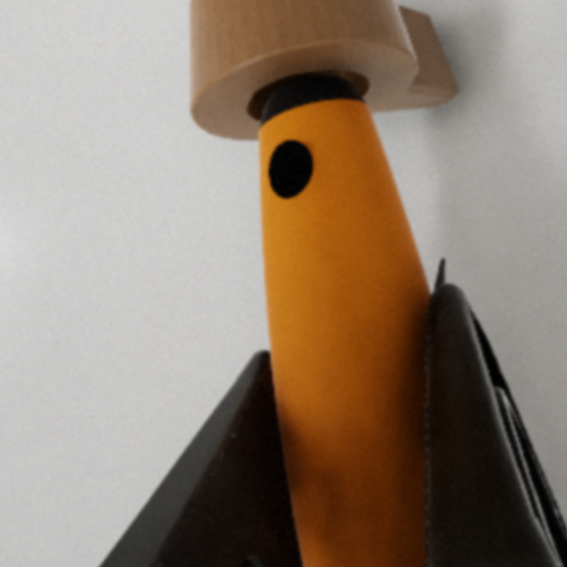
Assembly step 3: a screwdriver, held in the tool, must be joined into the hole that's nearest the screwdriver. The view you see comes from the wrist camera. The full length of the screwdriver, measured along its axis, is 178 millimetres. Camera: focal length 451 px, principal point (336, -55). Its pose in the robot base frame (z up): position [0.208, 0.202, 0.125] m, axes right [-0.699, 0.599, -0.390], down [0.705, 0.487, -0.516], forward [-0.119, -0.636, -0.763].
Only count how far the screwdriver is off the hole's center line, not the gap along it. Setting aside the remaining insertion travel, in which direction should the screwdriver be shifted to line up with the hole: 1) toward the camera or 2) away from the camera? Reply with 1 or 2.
2
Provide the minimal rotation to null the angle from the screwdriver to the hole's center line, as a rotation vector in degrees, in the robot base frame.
[0, 0, 0]
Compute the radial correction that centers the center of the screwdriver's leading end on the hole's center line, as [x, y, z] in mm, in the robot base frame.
[2.6, -1.3, -6.8]
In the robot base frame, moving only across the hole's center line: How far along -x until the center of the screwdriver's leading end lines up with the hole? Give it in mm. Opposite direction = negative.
-2.6
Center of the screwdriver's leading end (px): (309, 92)
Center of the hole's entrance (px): (309, 99)
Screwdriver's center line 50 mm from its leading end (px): (374, 435)
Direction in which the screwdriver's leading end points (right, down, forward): [-0.22, -0.76, 0.61]
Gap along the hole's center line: 1.5 mm
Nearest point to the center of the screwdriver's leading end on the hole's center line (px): (310, 105)
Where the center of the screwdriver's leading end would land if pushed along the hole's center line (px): (308, 86)
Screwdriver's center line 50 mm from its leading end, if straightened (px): (373, 436)
